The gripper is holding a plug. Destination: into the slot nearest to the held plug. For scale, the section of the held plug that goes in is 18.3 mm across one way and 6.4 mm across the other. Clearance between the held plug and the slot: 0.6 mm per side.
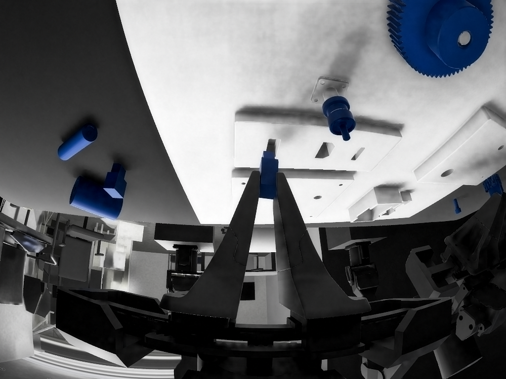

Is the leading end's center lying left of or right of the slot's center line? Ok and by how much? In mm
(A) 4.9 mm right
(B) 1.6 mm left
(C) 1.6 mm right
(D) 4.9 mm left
D

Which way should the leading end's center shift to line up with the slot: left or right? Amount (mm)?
right, 4.9 mm

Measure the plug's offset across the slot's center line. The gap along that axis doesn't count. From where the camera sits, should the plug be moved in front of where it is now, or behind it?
behind

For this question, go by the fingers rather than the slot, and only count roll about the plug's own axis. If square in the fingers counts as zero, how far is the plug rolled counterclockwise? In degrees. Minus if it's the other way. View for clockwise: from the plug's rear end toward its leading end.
-6

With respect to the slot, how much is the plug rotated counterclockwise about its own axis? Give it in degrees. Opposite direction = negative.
-4

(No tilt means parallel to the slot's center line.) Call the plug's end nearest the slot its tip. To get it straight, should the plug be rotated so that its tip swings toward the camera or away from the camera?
Toward the camera

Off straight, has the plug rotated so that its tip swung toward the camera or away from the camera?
Away from the camera

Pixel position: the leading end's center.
(265, 164)

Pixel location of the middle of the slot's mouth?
(272, 148)

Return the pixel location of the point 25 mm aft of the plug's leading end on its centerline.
(267, 190)

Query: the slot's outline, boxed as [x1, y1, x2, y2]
[264, 138, 280, 156]

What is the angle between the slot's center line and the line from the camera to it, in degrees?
54 degrees

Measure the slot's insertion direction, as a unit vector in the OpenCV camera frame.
[-0.03, -0.90, 0.43]

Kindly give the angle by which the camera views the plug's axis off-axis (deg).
33 degrees

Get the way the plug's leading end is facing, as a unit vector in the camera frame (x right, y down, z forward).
[0.02, -0.64, 0.77]

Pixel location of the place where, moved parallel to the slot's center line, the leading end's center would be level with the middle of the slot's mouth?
(264, 147)

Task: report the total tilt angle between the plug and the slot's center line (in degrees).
25 degrees
